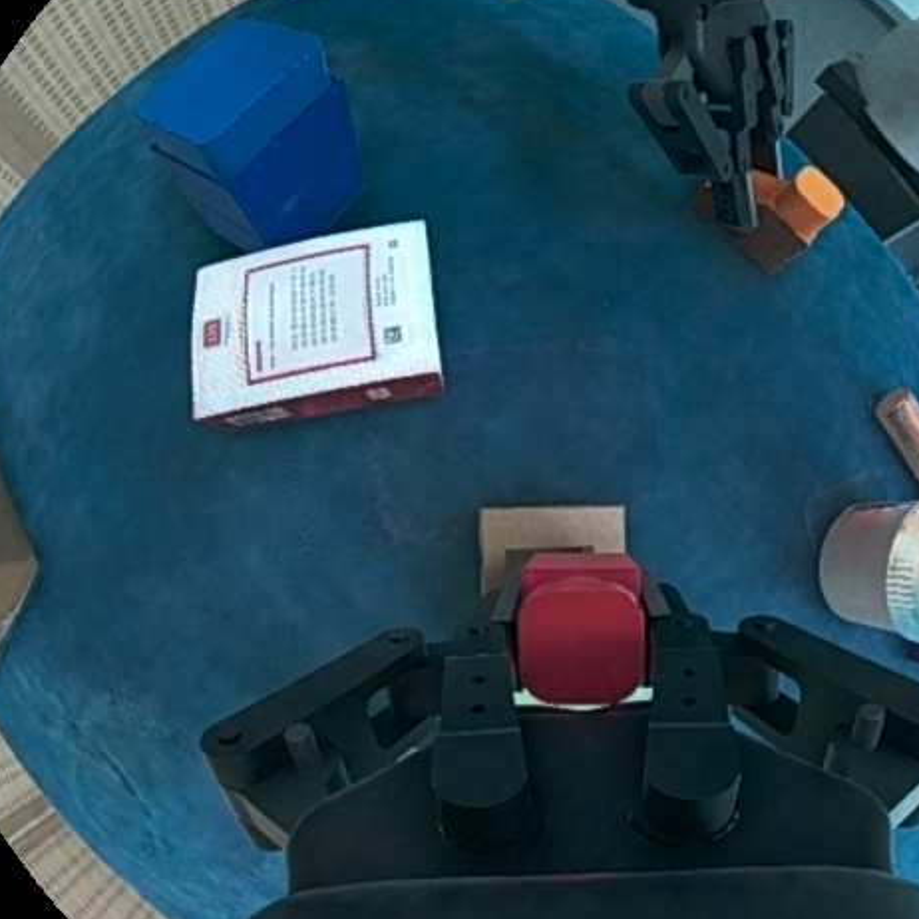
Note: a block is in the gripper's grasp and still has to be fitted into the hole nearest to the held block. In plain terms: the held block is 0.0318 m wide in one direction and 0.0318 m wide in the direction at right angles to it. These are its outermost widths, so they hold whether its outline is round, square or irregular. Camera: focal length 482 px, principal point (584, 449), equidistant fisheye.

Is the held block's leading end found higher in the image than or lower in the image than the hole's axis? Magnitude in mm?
lower, 1 mm

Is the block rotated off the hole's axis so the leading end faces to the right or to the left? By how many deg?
right, 13°

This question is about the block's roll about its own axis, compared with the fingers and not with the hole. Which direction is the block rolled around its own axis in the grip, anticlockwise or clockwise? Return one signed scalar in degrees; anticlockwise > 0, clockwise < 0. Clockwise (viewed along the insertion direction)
-2

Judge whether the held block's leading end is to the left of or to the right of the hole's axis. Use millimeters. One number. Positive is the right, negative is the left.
+8

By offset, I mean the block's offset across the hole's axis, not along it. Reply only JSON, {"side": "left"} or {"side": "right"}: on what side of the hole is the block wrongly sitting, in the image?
{"side": "right"}
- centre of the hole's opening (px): (551, 591)
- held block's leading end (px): (580, 598)
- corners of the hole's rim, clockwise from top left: (505, 549), (593, 545), (595, 630), (508, 636)
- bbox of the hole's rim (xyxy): [505, 545, 595, 636]
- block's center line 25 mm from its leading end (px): (580, 615)
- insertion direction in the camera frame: [-0.23, 0.11, 0.97]

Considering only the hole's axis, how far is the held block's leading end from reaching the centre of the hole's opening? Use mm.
Unclear from nearly end-on: roughly 0 to 18 mm. A side view would settle it.
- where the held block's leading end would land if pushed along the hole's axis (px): (574, 593)
